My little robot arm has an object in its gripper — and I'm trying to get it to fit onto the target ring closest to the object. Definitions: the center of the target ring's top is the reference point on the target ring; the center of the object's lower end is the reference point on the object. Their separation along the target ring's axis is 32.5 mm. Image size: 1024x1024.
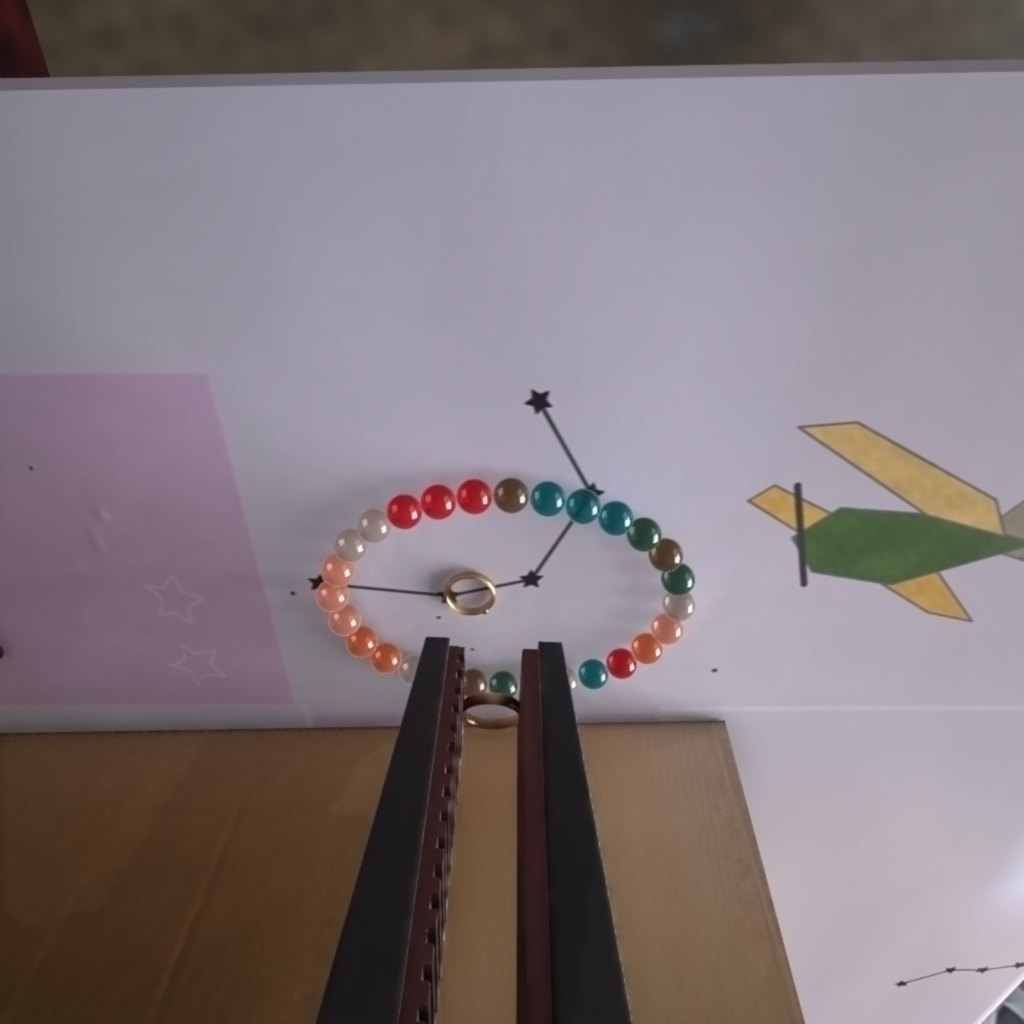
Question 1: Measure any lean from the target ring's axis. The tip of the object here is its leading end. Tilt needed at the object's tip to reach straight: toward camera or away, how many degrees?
Away, 16°
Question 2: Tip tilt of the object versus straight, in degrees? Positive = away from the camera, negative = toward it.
-16°
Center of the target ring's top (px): (470, 598)
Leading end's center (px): (489, 706)
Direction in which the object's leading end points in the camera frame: [0.02, -0.75, 0.66]
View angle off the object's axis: 65 degrees
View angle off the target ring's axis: 40 degrees
